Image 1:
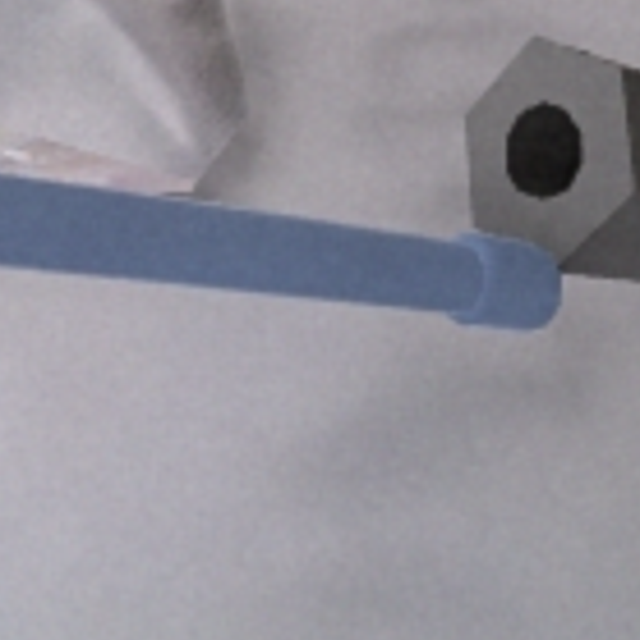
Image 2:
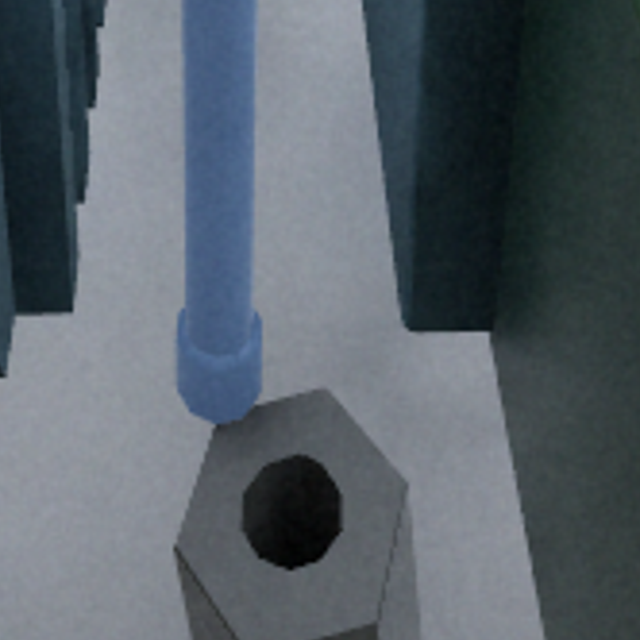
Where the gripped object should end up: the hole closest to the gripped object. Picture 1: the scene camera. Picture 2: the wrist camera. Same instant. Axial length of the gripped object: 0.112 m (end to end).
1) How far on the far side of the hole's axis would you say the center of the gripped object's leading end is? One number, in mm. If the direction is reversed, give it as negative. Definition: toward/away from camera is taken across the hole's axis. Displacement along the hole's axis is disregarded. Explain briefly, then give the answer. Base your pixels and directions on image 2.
Image 2: leading end at (219, 385), hole at (291, 511)
Image 1: leading end at (534, 288), hole at (543, 150)
Let g be the gap along the axis, d the offset away from image 2's camera, and s the offset to the right in image 2
s ≈ -4.3 mm
In image 2 it looks 9.1 mm out along the axis: 0.46 g + 0.89 d + 0.03 s = 9.1
In image 1 it looks -1.5 mm out along the axis: 0.65 g + 0.12 d + 0.75 s = -1.5
Solving: g = 0.8 mm, d = 9.9 mm
Final answer: 9.9

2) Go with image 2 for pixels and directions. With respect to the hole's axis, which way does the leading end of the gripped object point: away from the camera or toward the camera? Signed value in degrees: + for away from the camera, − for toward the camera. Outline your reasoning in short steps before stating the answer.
Leading end at (219, 385)
30 mm back along its center line: (214, 141)
If it were straight, that would be at (178, 139)
The difference has a component of 8.3 px toward the camera
At about 11.64 px/mm, that's 8.3 / 11.64 = 0.7 mm
Its back end leans asin(0.7 / 30) = 1° that way, so its leading end points away from the camera
Final answer: 1
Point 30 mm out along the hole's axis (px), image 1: (230, 89)
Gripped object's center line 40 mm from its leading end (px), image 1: (45, 213)
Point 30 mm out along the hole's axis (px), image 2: (255, 259)
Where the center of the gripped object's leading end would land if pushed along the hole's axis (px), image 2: (220, 391)
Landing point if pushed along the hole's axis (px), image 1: (541, 289)
